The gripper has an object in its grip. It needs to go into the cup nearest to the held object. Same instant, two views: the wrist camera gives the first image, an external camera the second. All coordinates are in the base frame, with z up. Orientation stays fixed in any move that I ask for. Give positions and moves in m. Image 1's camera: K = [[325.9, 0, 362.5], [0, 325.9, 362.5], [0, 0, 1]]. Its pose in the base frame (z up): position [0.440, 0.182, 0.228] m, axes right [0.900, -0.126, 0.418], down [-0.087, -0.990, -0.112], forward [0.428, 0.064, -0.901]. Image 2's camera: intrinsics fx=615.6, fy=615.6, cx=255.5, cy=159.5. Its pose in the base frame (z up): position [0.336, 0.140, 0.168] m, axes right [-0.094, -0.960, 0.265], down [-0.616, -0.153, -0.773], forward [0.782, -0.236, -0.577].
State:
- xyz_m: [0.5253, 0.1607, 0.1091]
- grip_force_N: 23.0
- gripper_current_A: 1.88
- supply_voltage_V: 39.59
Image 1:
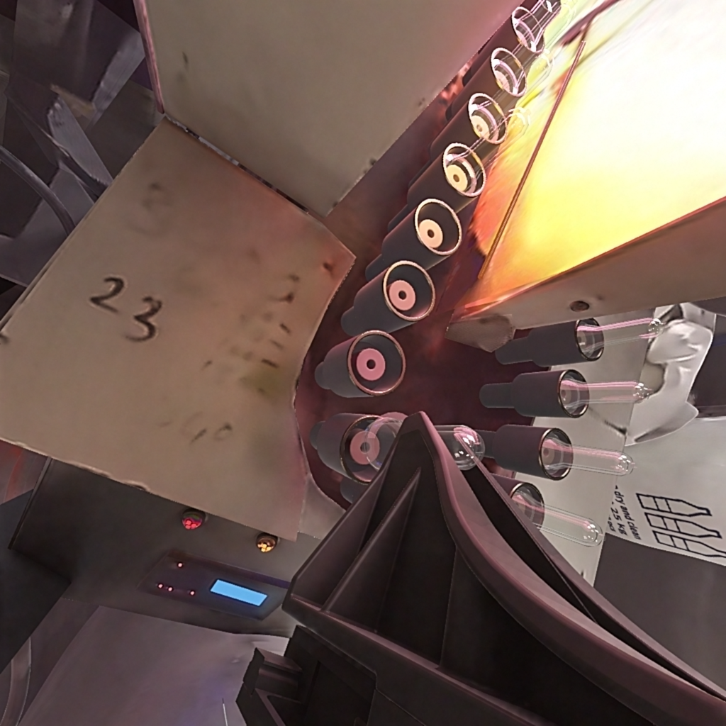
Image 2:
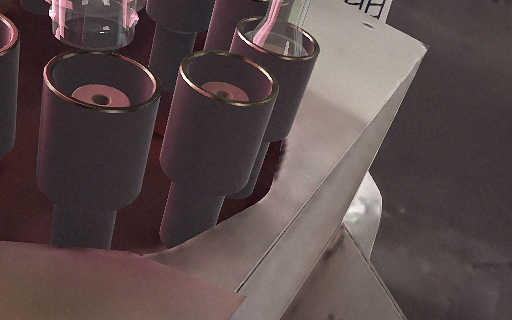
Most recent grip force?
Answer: 23.0 N
